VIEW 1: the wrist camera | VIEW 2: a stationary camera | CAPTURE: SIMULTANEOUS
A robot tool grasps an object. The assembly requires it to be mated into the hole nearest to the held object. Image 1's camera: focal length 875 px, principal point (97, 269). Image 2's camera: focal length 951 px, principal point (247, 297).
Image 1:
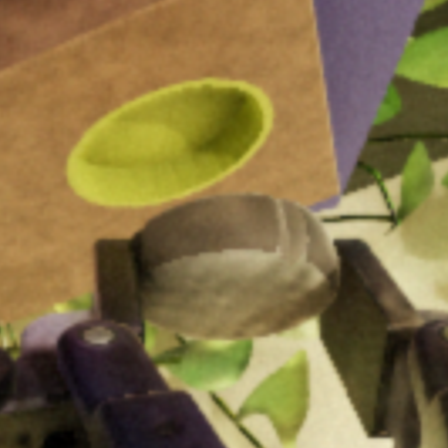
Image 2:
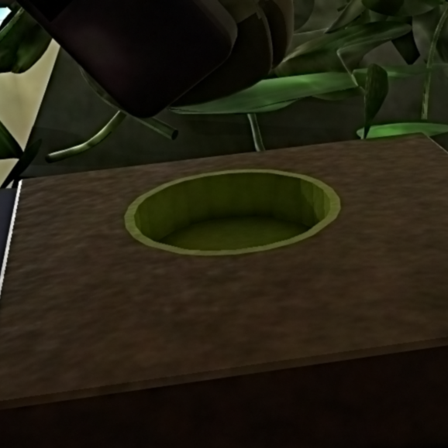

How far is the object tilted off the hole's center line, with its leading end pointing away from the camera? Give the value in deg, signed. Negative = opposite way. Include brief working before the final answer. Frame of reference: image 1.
Leading end at (224, 238)
10 mm back along its center line: (228, 281)
If it were straight, that would be at (240, 281)
The difference has a component of 2.9 px towards the camera
At about 2.19 px/mm, that's 2.9 / 2.19 = 1.3 mm
Its tail end leans asin(1.3 / 10) = 7° that way, so its leading end points away from the camera
Answer: 7
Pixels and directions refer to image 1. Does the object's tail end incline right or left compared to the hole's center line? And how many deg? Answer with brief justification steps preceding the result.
Leading end at (224, 238)
10 mm back along its center line: (228, 281)
If it were straight, that would be at (240, 281)
The difference has a component of 11.2 px left
At about 5.28 px/mm, that's 11.2 / 5.28 = 2.1 mm
Its tail end leans asin(2.1 / 10) = 12° that way, so its leading end points right
Answer: Left, 12 deg
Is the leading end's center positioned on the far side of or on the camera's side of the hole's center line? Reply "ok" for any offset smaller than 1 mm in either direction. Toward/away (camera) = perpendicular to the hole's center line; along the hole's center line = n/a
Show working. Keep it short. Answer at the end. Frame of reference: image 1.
Image 1: leading end at (224, 238), hole at (170, 148)
Image 2: leading end at (200, 64), hole at (231, 207)
Let g be the gap along the axis, d the offset away from image 1's camera, and s the offset to the right in image 1
s ≈ 3.7 mm
In image 1 it looks 20.2 mm out along the axis: 0.83 g + 0.56 d - 0.01 s = 20.2
In image 2 it looks -3.5 mm across the axis (right is positive): 1.0 d - 0.08 s = -3.5
Solving: g = 26.5 mm, d = -3.2 mm
Answer: Camera's side
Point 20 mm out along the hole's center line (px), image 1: (199, 224)
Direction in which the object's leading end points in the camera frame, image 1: [-0.01, -0.84, 0.54]
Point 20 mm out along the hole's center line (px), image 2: (222, 103)
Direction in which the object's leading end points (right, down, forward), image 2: [0.17, 0.77, 0.62]
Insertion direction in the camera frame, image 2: [0.07, 0.90, 0.43]
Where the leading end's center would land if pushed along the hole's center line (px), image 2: (213, 202)
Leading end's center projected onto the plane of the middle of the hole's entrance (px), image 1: (183, 134)
